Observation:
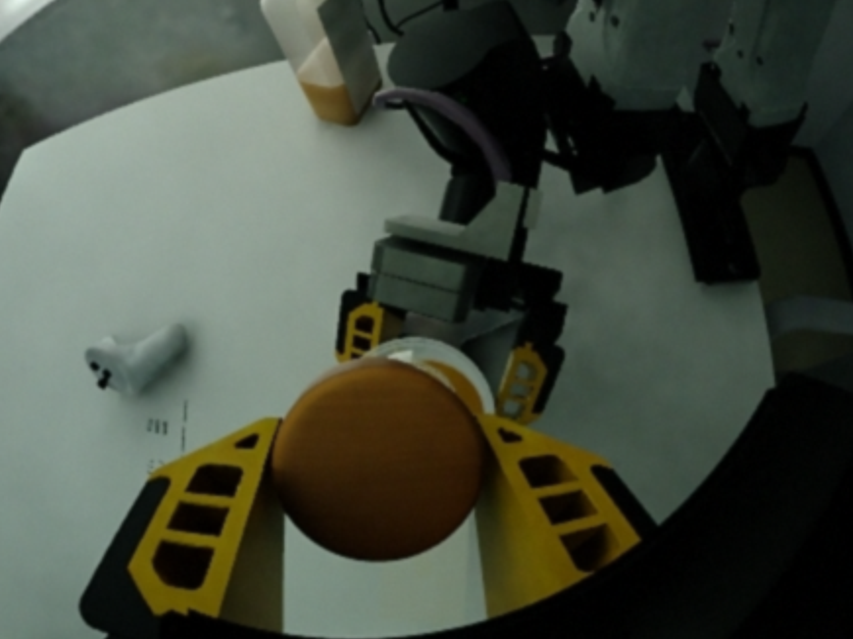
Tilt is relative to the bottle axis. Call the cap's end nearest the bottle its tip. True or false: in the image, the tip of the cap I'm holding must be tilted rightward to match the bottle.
True
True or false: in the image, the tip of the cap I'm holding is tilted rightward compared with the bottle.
False
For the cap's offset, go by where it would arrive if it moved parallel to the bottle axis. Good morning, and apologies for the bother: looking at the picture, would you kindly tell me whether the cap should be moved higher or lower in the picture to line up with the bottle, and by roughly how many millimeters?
Higher, by 9 mm
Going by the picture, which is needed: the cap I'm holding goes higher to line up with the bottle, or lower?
higher
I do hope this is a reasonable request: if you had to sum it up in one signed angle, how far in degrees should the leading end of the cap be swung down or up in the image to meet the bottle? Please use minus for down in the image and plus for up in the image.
-15°
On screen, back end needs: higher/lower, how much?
Higher, 15°
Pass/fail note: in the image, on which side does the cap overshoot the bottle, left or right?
Left
